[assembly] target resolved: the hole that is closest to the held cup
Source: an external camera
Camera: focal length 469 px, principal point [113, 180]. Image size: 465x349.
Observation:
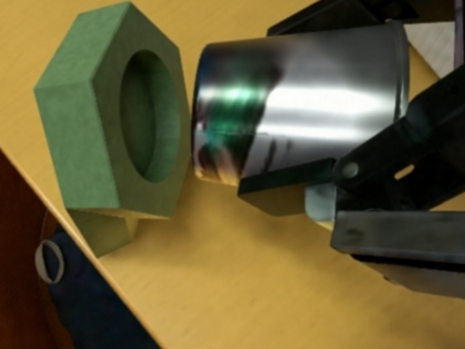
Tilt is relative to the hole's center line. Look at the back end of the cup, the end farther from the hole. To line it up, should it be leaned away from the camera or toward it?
Toward it
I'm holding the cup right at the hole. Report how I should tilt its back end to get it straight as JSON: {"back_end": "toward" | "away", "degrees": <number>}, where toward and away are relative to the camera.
{"back_end": "toward", "degrees": 13}
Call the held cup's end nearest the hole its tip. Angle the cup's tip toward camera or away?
away
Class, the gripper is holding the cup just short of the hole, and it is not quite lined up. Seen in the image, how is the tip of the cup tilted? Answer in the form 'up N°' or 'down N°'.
up 9°
